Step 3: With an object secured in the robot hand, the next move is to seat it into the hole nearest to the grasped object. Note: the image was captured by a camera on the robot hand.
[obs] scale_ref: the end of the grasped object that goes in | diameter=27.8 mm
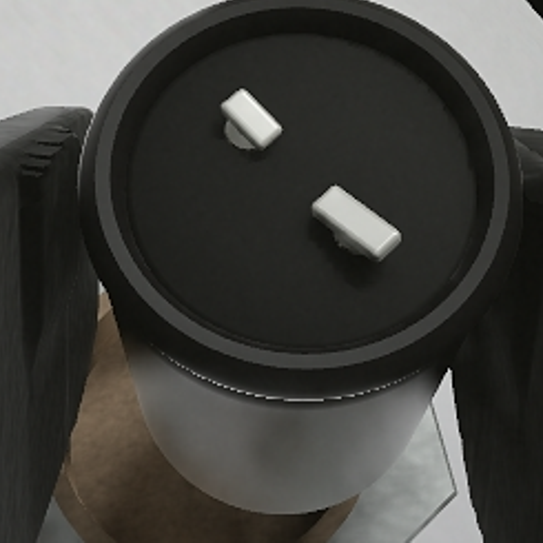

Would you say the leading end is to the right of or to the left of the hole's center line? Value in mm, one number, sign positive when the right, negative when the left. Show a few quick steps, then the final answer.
Leading end at (281, 369), hole at (209, 412)
Gap along the axis ≈ 9.8 mm
Pushed straight in, it lands at (276, 394)
Its miss has a component of 66.8 px to the right
Scale that way ≈ 9.64 px/mm
Offset = 66.8 / 9.64 = 6.9 mm
Final answer: 6.9
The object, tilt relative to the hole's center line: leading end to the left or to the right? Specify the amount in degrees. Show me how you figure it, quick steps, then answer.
Leading end at (281, 369)
30 mm back along its center line: (294, 252)
If it were straight, that would be at (303, 264)
The difference has a component of 8.7 px to the left
At about 13.49 px/mm, that's 8.7 / 13.49 = 0.6 mm
Its tail end leans asin(0.6 / 30) = 1° that way, so its leading end points to the right
Final answer: 1 degree right
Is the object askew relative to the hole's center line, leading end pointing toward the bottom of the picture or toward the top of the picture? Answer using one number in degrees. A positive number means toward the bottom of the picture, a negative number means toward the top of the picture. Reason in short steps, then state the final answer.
Leading end at (281, 369)
30 mm back along its center line: (294, 252)
If it were straight, that would be at (303, 264)
The difference has a component of 11.5 px toward the top of the picture
At about 12.75 px/mm, that's 11.5 / 12.75 = 0.9 mm
Its tail end leans asin(0.9 / 30) = 2° that way, so its leading end points toward the bottom of the picture
Final answer: 2
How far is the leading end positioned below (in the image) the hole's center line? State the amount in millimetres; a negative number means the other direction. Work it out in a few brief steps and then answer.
Leading end at (281, 369), hole at (209, 412)
Gap along the axis ≈ 9.8 mm
Pushed straight in, it lands at (276, 394)
Its miss has a component of 19.6 px toward the top of the picture
Scale that way ≈ 9.61 px/mm
Offset = 19.6 / 9.61 = 2.0 mm
Final answer: -2.0
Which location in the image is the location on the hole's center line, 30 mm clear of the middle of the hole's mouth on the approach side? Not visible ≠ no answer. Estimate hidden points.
(208, 327)
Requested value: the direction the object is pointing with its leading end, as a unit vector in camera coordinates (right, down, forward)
[-0.04, 0.46, 0.89]
